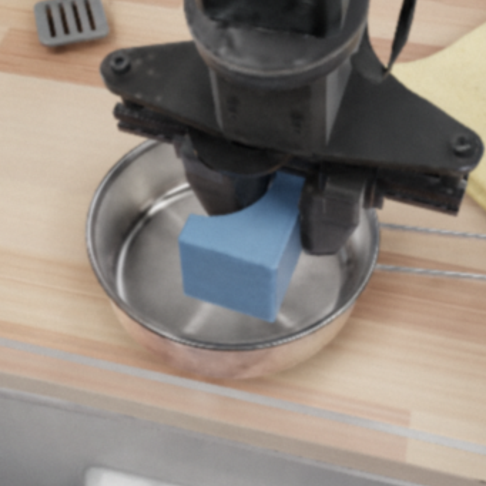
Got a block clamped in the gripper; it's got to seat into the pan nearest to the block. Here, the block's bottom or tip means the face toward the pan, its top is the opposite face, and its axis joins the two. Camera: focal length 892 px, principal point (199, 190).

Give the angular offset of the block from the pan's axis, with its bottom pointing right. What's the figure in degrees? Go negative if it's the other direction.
0.1
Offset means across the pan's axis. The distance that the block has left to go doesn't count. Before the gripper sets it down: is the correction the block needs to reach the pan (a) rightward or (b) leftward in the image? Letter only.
b
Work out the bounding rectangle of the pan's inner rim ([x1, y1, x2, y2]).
[93, 123, 372, 341]
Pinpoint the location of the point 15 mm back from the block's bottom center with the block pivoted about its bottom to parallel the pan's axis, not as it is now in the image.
(260, 203)
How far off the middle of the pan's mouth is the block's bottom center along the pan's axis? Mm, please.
4.1 mm
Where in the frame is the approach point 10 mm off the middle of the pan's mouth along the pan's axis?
(231, 202)
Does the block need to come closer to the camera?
No.
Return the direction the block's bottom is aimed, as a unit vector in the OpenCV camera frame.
[0.04, 0.63, 0.78]
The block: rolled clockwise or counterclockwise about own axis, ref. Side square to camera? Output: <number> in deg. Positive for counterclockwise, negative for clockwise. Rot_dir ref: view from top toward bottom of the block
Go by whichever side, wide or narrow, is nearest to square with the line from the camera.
-17.9
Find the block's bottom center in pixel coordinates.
(259, 233)
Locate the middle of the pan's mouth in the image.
(231, 221)
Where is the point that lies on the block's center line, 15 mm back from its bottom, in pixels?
(260, 205)
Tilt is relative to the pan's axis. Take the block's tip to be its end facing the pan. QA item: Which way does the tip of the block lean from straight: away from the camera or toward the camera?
The tip leans 2.4° away from the camera.
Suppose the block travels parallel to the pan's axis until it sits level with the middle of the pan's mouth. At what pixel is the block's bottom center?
(259, 241)
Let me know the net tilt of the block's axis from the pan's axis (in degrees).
2.4
